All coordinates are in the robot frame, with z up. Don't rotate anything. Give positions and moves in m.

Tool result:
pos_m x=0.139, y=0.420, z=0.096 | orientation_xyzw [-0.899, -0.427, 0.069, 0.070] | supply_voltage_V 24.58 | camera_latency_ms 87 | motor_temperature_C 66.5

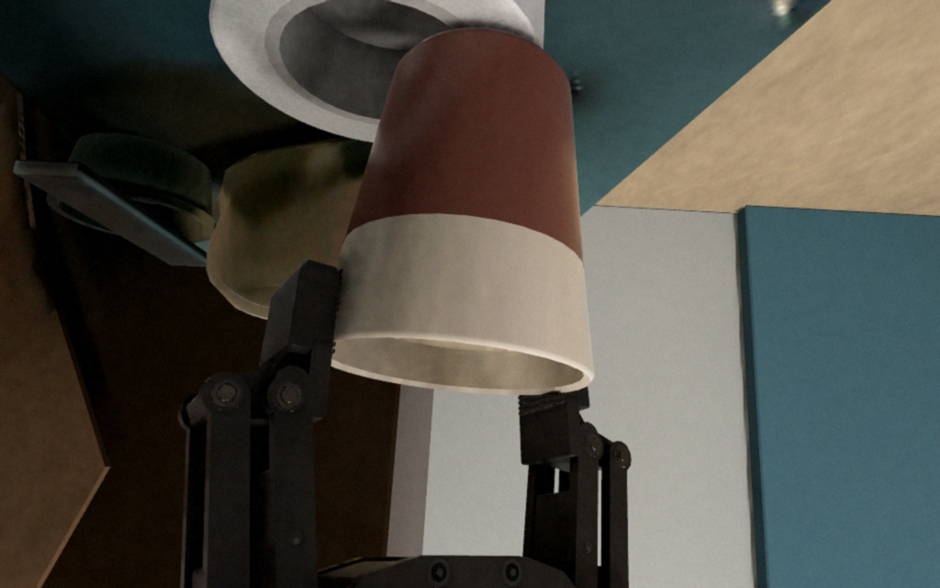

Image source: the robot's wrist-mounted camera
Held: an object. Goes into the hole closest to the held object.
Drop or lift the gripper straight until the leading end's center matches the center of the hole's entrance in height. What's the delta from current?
x=0.000, y=0.000, z=-0.003
